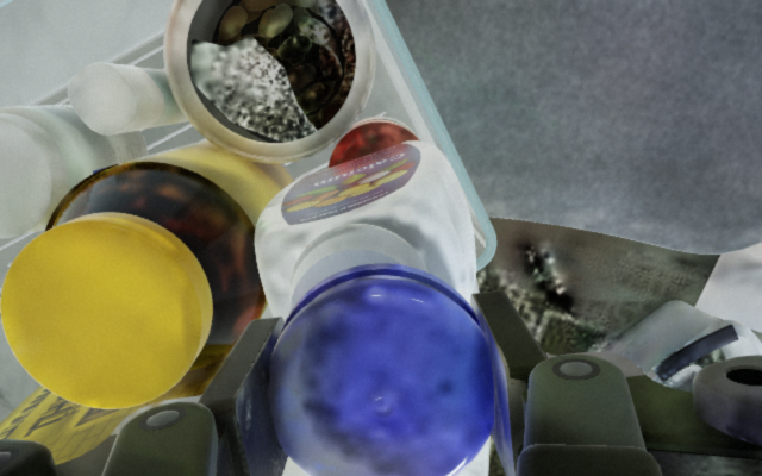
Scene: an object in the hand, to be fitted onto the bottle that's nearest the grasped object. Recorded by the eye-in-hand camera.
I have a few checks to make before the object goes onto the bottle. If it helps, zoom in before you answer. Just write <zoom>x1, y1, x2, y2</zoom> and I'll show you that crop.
<zoom>210, 96, 590, 476</zoom>
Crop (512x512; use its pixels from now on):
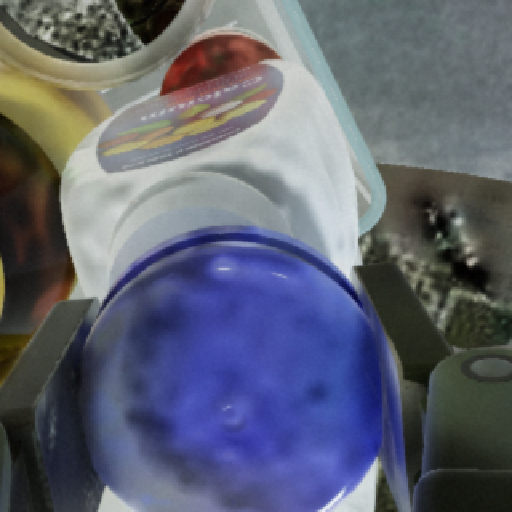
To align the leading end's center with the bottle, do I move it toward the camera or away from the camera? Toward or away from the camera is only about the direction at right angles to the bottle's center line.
toward
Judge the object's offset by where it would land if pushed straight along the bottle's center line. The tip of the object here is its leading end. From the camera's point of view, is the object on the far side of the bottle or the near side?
The far side
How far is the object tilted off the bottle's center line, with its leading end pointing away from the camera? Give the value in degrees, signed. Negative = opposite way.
-1
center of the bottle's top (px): x=200, y=296
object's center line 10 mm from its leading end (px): x=232, y=395
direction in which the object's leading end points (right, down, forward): [0.00, -0.25, 0.97]
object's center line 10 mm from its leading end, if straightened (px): x=232, y=394
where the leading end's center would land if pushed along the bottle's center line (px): x=231, y=306
